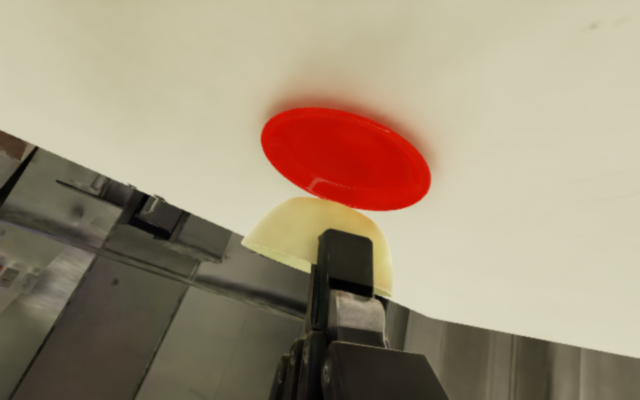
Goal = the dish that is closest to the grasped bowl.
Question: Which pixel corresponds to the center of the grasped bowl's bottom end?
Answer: (336, 210)

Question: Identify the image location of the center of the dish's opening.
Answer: (340, 169)

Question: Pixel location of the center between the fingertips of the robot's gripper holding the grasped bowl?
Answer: (341, 239)

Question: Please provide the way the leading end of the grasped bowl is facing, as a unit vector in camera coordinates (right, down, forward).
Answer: [0.32, -0.90, 0.28]

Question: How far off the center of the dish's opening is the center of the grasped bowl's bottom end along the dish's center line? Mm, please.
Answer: 22.8 mm

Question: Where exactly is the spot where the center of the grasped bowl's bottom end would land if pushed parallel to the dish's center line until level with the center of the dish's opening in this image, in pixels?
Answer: (347, 175)

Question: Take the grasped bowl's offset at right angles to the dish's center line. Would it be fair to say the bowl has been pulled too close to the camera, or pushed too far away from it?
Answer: pushed

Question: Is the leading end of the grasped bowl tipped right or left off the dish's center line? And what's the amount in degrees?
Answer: 1° right

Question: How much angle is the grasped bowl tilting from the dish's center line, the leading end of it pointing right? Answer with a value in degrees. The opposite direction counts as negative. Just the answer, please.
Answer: 1

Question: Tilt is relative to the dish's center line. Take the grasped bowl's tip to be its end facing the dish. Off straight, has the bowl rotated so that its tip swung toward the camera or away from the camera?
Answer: Toward the camera

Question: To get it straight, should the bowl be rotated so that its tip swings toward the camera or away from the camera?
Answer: Away from the camera

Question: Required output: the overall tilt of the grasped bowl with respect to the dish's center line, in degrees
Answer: 5
